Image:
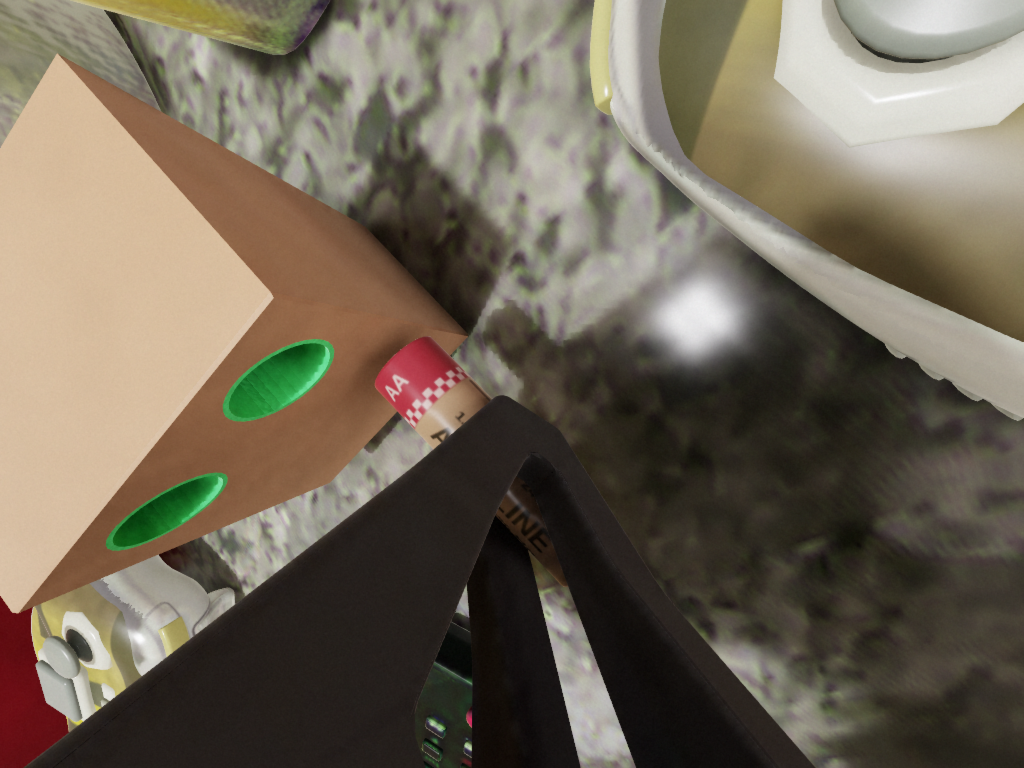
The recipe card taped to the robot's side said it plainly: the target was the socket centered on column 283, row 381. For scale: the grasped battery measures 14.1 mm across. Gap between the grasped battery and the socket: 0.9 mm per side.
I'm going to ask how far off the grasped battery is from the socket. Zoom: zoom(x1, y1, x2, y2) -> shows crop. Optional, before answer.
zoom(60, 190, 560, 690)
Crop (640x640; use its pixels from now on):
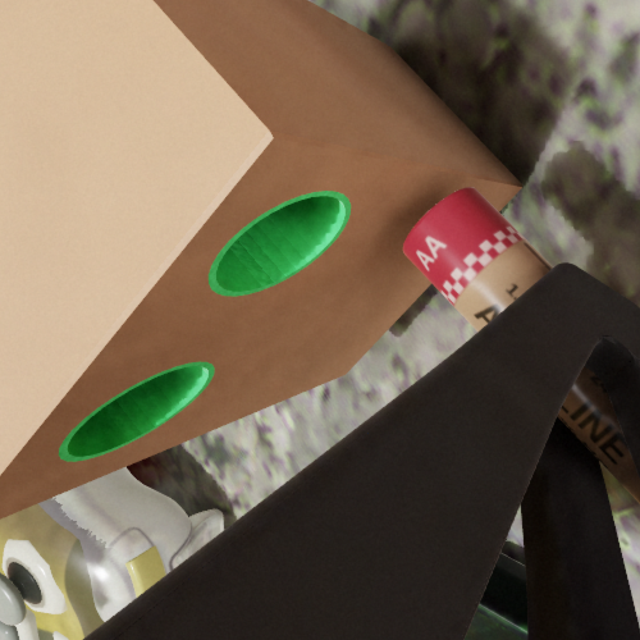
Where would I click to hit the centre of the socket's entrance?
[285, 244]
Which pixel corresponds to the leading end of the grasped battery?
[434, 214]
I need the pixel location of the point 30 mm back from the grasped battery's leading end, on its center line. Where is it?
[576, 362]
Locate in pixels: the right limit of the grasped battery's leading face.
[470, 184]
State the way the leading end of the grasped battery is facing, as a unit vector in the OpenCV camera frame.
[-0.70, -0.71, 0.10]
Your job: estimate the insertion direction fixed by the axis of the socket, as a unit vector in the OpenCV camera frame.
[-0.69, -0.72, 0.12]
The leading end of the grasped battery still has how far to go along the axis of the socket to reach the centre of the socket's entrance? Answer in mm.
3.7 mm
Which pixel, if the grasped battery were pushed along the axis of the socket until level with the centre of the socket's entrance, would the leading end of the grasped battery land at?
[418, 197]
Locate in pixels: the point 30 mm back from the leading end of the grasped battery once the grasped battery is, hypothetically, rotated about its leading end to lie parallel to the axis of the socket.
[573, 365]
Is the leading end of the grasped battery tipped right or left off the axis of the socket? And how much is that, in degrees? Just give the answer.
left, 1°
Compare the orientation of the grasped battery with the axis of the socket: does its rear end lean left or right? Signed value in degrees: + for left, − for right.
-1
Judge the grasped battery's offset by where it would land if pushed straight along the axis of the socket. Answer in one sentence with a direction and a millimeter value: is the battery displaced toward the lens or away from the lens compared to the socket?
It is displaced 14.0 mm away from the lens.
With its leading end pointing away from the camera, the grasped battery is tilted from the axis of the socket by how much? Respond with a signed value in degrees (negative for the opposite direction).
-1
